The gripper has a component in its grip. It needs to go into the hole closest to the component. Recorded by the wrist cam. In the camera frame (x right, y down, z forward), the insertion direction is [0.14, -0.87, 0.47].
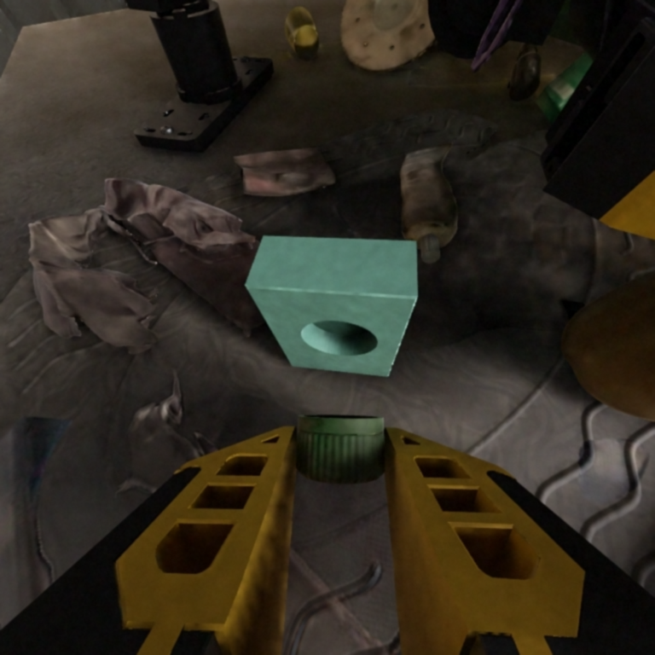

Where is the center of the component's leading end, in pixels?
(340, 416)

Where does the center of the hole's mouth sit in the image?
(338, 340)

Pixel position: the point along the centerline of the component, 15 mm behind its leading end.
(340, 465)

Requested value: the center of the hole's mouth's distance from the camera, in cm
10.2 cm

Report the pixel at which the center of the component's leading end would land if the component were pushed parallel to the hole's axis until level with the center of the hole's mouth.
(349, 341)

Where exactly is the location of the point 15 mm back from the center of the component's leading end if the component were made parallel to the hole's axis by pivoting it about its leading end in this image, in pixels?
(334, 465)

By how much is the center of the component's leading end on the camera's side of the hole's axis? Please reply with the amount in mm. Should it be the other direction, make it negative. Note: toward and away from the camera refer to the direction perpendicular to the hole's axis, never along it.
0

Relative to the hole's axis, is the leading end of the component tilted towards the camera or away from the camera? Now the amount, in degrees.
towards, 11.9°

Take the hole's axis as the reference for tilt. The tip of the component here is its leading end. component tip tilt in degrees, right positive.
-7.1

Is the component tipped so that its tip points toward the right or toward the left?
Its tip points toward the left.
